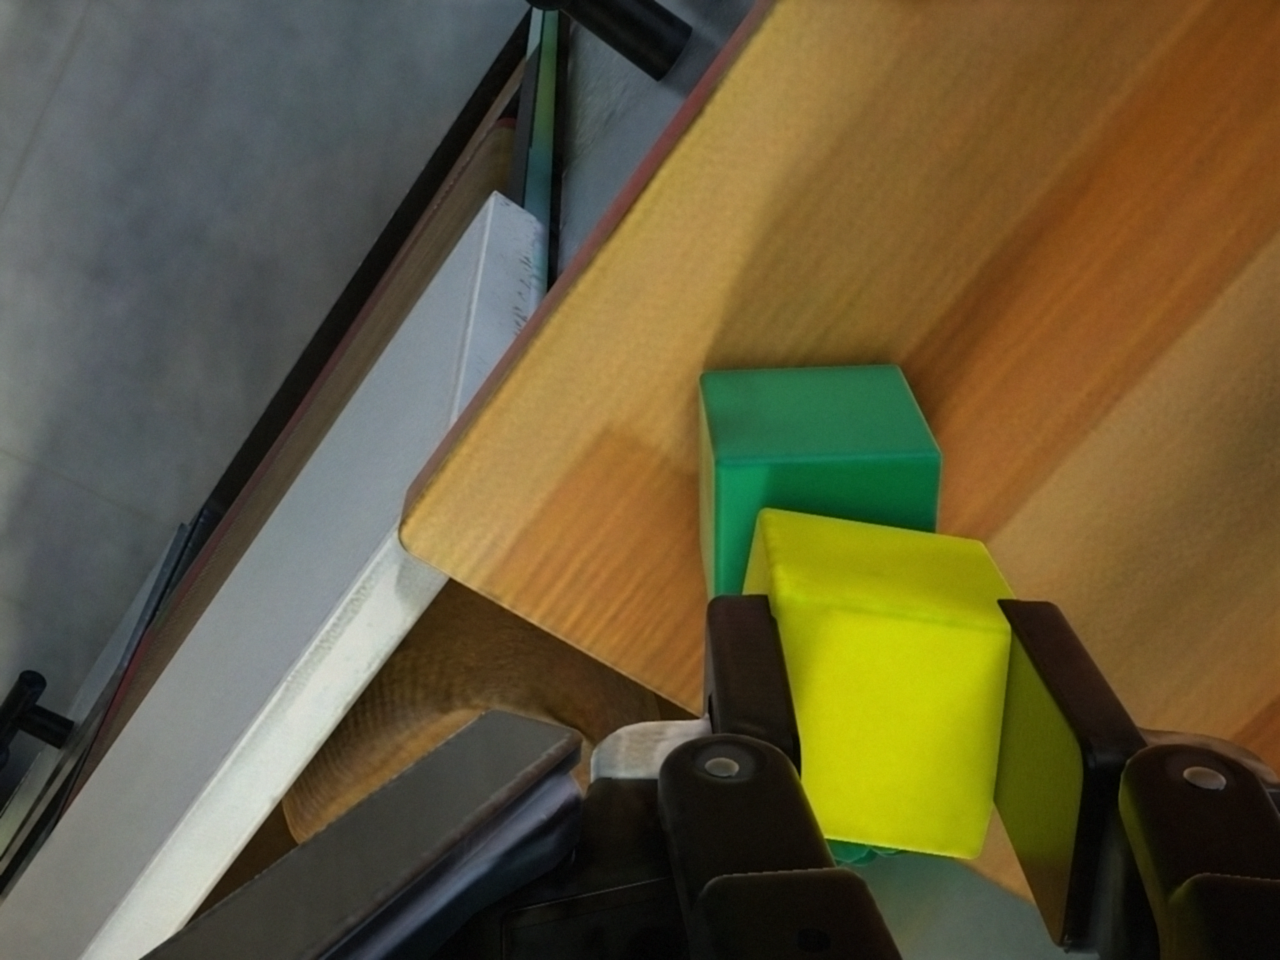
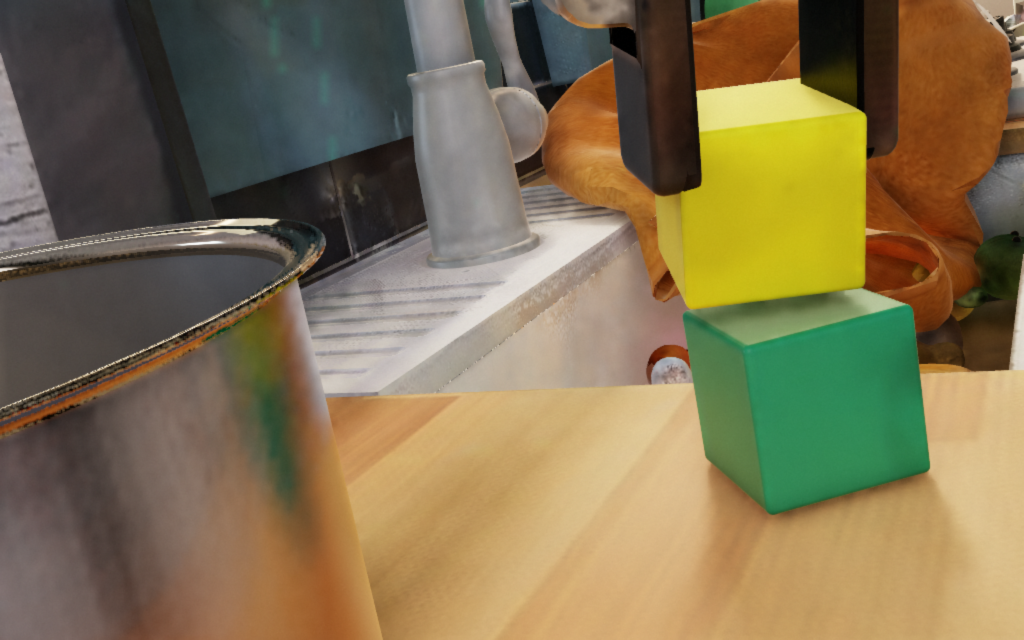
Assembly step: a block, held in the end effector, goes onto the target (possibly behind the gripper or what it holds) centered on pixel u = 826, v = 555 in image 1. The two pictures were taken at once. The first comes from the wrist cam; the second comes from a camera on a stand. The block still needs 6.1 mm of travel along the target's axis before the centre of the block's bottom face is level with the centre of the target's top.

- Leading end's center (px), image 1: (848, 625)
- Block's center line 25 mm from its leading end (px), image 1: (876, 715)
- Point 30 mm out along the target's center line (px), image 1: (866, 691)
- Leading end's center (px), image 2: (755, 269)
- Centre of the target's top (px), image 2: (790, 307)
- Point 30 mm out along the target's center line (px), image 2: (765, 131)
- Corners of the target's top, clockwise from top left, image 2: (680, 310), (828, 274), (913, 304), (744, 347)
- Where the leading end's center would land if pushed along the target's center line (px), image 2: (760, 302)
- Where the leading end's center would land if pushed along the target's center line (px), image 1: (841, 600)
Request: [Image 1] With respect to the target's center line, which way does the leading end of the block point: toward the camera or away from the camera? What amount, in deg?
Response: Away, 10°
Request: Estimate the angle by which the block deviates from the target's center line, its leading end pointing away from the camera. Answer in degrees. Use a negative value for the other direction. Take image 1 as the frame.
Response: +10
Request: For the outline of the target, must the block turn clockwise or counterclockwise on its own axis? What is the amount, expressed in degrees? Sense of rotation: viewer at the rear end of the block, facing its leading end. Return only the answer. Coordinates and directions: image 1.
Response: Counterclockwise, 11°
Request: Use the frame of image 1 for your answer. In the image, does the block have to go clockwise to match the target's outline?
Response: No.
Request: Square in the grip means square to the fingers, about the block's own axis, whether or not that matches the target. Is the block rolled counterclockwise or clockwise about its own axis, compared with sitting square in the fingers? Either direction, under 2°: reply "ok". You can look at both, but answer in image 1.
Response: Clockwise
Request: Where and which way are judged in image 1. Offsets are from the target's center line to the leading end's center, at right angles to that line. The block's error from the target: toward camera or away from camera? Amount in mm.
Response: Away from camera, 7 mm.
